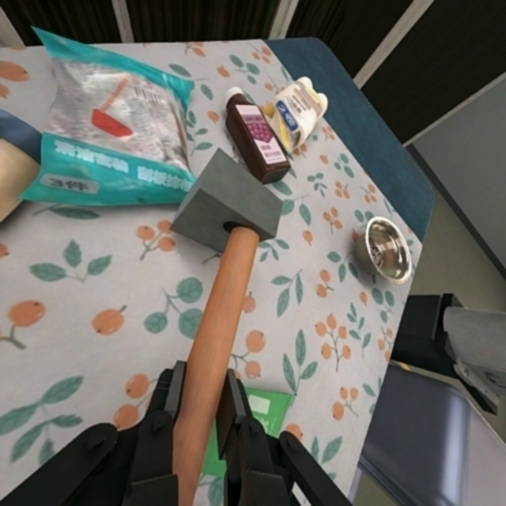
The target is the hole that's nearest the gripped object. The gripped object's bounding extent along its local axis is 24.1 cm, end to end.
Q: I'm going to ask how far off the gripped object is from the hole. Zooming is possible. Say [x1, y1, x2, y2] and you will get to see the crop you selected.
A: [170, 200, 300, 330]
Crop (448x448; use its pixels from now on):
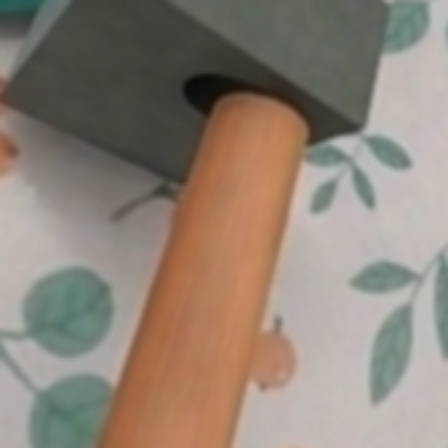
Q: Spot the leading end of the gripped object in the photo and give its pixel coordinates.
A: [262, 119]
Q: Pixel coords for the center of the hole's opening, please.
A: [233, 104]
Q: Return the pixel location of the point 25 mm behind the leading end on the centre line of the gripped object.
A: [237, 203]
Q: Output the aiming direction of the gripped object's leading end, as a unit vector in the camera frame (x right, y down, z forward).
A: [0.23, -0.89, 0.39]
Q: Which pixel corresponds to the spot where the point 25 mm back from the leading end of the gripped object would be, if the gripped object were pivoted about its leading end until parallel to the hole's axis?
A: [237, 204]
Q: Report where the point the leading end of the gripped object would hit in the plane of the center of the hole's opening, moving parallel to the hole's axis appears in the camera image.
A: [264, 113]
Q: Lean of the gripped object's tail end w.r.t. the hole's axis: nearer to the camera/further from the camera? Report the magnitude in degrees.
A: 1.9° nearer
